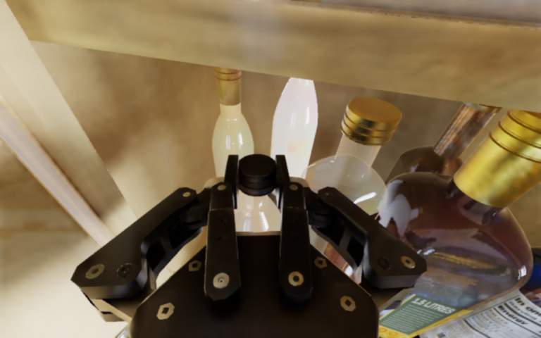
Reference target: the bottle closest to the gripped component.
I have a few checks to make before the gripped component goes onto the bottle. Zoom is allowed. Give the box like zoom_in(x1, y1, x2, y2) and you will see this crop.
zoom_in(210, 120, 310, 220)
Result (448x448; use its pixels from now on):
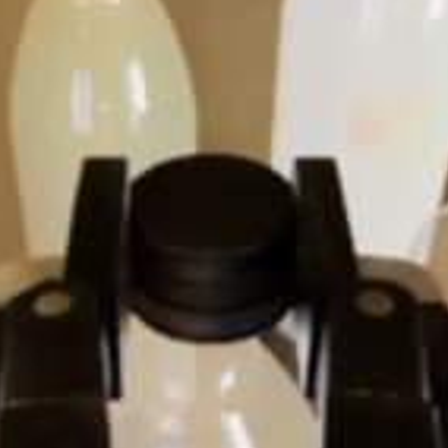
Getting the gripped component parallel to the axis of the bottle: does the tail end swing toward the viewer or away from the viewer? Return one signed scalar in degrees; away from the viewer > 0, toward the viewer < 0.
-7
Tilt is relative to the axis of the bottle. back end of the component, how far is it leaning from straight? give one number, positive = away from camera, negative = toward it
+7°
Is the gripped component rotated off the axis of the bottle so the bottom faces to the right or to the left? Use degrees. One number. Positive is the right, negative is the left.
1
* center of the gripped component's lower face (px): (211,287)
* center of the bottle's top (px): (191,294)
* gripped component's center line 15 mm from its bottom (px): (211,217)
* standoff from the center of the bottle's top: 3.6 mm
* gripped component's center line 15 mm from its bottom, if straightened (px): (212,224)
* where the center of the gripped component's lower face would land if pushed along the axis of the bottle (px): (210,301)
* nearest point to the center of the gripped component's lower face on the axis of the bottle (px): (191,280)
